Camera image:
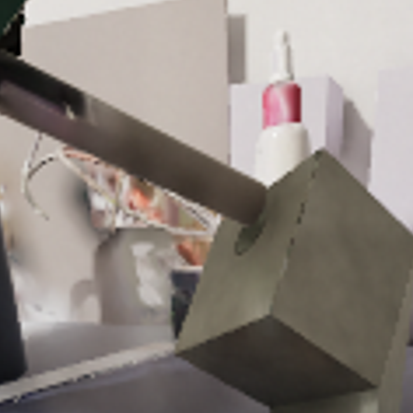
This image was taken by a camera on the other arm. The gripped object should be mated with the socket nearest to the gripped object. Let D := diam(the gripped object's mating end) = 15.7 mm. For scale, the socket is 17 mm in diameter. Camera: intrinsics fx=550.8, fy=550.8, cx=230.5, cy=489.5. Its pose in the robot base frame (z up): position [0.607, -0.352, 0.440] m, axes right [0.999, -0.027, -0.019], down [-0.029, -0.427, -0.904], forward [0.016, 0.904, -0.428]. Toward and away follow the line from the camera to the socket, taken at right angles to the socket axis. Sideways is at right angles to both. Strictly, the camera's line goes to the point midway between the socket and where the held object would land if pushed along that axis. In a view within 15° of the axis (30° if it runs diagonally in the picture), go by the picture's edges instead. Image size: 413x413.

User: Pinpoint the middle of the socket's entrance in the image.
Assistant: [250, 231]

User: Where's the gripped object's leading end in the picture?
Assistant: [255, 205]

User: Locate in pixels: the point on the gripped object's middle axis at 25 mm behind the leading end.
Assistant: [196, 177]

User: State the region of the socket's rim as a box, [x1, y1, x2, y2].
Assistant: [236, 210, 264, 251]

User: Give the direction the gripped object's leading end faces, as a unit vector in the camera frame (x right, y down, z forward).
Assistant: [0.86, 0.16, 0.48]

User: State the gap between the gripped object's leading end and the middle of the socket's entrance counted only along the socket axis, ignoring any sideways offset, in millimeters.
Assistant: 4.4 mm

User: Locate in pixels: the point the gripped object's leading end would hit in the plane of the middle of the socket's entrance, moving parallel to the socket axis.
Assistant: [264, 212]

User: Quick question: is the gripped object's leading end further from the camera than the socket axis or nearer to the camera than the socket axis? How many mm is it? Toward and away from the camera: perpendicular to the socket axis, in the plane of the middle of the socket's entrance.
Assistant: Hard to tell from this view: somewhere between 16.0 mm nearer and 0.0 mm. A closer look or another angle would help.

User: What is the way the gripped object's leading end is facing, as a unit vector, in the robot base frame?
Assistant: [0.86, 0.34, -0.37]

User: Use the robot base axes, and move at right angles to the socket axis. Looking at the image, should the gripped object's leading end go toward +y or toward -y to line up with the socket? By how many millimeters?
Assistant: Unclear from this view: probably between 6.0 mm -y and 11.0 mm +y. I'd look again from closer, or from another side.

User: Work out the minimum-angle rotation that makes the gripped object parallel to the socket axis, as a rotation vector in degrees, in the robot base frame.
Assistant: [-4, 11, 0]

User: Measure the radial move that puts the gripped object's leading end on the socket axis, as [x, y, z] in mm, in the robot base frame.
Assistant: [-5.2, 1.9, -6.4]

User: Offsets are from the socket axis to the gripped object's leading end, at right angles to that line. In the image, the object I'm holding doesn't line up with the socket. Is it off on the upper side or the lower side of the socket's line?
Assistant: upper

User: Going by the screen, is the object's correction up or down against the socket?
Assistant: The correction is down on the screen.
